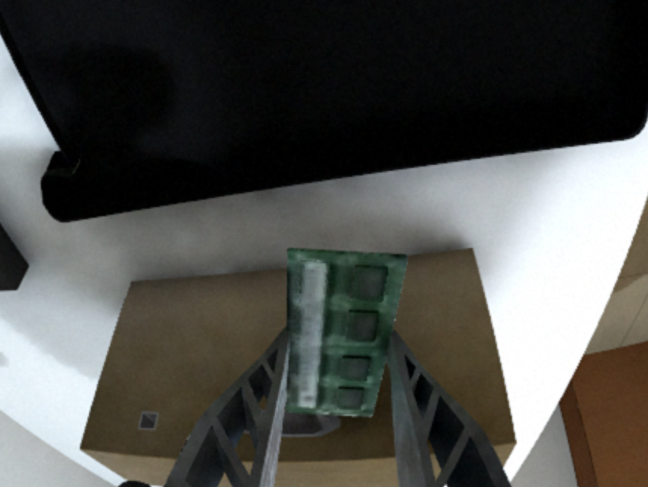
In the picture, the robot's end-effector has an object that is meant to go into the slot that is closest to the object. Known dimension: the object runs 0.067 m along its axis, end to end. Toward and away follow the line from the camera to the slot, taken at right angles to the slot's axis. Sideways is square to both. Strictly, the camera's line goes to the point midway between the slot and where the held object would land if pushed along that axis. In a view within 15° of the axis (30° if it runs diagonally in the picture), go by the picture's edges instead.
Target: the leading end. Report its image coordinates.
[329, 414]

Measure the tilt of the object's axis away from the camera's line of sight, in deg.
34°

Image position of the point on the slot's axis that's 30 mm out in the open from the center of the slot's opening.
[260, 386]

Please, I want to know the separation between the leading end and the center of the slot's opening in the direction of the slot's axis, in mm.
14.3 mm

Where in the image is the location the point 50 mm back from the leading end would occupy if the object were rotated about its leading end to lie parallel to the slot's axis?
[296, 333]

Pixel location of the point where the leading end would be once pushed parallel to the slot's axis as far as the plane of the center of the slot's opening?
[335, 429]

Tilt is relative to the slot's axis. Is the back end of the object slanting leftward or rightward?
It slants rightward.

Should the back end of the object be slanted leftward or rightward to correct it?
It should be slanted leftward.

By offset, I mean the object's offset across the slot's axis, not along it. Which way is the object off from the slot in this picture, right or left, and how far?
Right, 15.4 mm

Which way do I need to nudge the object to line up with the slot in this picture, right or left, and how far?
Left, 15.4 mm

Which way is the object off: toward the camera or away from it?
Toward the camera, 11.7 mm.

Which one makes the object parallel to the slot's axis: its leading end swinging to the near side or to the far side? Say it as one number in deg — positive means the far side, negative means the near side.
3

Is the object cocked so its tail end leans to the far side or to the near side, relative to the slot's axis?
far side

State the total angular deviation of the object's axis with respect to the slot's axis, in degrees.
16°
